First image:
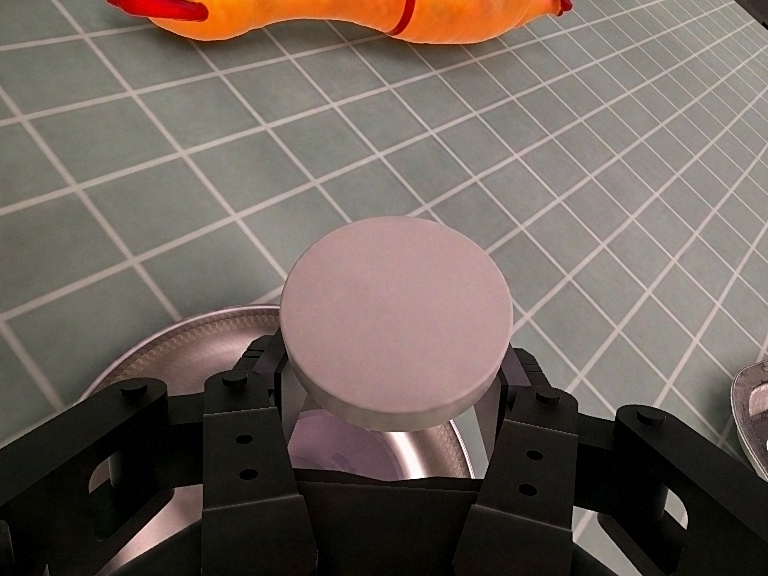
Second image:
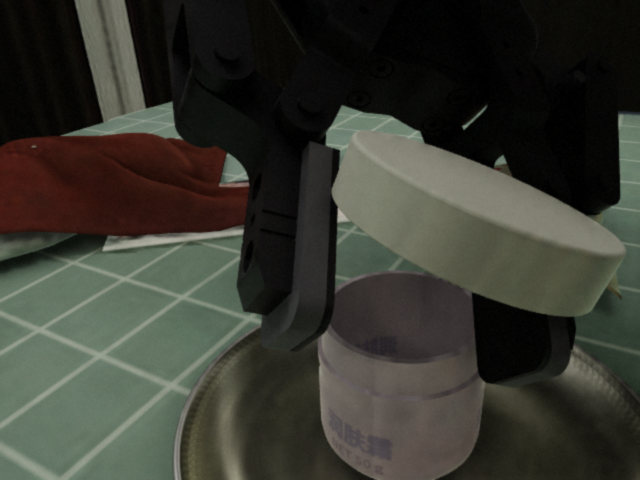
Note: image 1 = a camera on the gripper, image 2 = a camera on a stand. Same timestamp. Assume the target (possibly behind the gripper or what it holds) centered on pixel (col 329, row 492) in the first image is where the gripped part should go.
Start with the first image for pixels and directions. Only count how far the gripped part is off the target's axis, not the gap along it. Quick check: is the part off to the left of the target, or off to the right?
It's off to the right.
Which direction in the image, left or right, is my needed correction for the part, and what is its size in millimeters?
Left, 2.3 mm
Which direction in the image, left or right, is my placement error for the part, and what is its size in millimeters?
Right, 2.3 mm
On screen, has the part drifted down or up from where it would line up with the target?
Up
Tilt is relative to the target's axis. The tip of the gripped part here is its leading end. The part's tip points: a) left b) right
b
